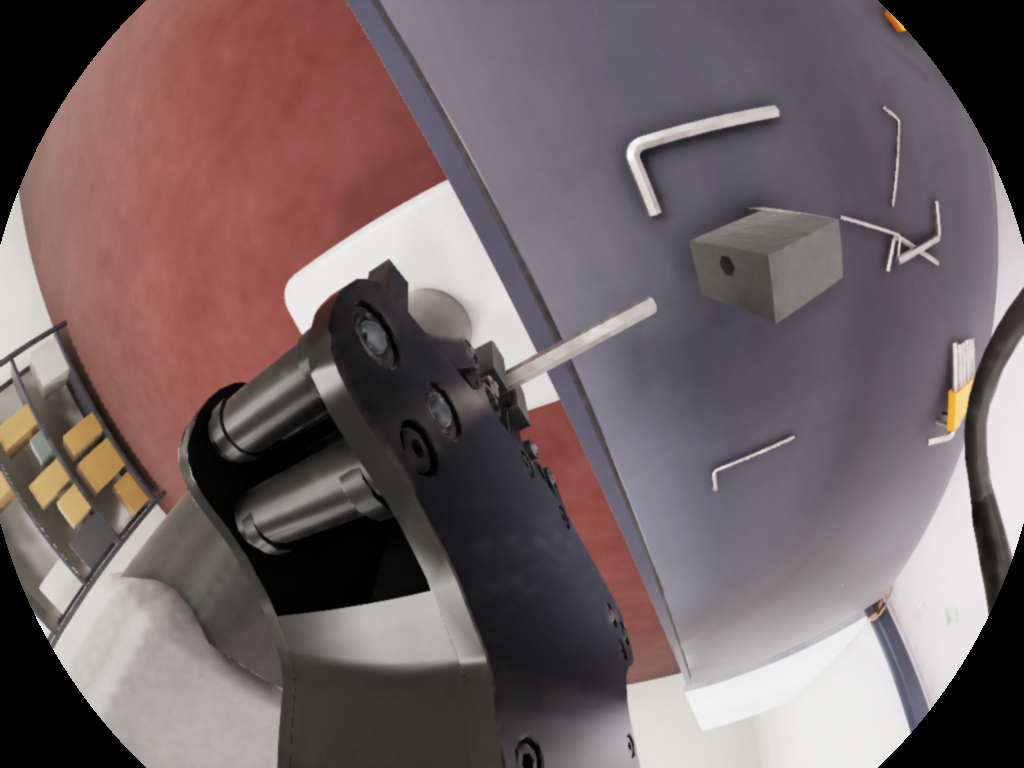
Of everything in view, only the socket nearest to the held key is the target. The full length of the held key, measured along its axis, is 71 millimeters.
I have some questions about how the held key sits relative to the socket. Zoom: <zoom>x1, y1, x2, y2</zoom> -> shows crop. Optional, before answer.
<zoom>520, 140, 830, 450</zoom>
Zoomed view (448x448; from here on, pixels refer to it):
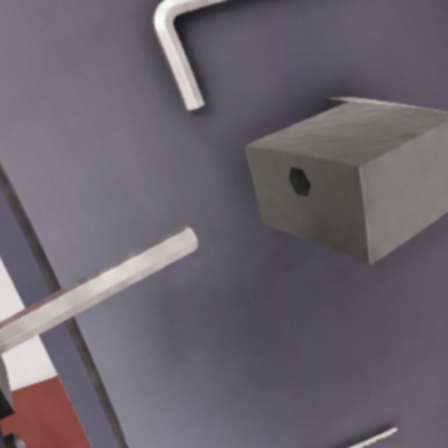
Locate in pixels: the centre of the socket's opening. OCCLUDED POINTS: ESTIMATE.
(299, 181)
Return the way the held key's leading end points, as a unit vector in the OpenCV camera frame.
[0.88, -0.47, -0.08]
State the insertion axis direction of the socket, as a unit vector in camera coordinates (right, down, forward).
[0.89, -0.46, 0.01]
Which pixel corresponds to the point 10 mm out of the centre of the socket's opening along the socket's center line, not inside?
(268, 197)
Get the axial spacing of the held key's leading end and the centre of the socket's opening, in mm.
33.2 mm
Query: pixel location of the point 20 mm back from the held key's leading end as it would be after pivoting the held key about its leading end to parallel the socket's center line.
(102, 280)
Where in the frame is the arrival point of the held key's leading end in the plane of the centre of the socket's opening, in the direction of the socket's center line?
(309, 176)
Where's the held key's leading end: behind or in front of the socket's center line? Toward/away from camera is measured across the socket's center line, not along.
In front
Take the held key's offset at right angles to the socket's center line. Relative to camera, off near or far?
Near
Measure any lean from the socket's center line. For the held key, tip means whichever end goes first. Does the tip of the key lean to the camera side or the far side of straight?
It leans to the camera side, by 5°.
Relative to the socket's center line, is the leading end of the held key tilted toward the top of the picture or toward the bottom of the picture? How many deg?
Up, 1°
